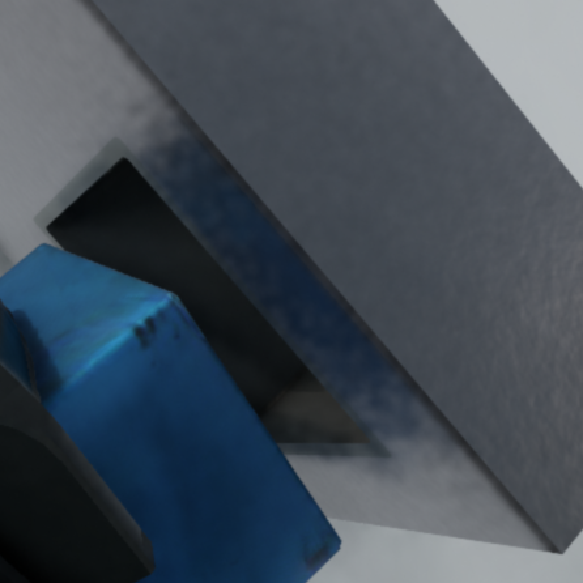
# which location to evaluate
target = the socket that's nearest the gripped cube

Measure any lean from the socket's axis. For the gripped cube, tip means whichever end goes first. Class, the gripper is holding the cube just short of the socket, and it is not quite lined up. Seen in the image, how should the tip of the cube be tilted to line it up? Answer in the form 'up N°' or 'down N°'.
up 3°
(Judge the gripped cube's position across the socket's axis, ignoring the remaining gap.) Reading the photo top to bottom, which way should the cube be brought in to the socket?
Toward the top
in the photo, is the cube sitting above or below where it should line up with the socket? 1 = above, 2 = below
2
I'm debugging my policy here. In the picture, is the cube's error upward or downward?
Downward
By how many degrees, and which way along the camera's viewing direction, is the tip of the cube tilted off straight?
4° toward the camera
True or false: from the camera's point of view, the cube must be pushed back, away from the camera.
False
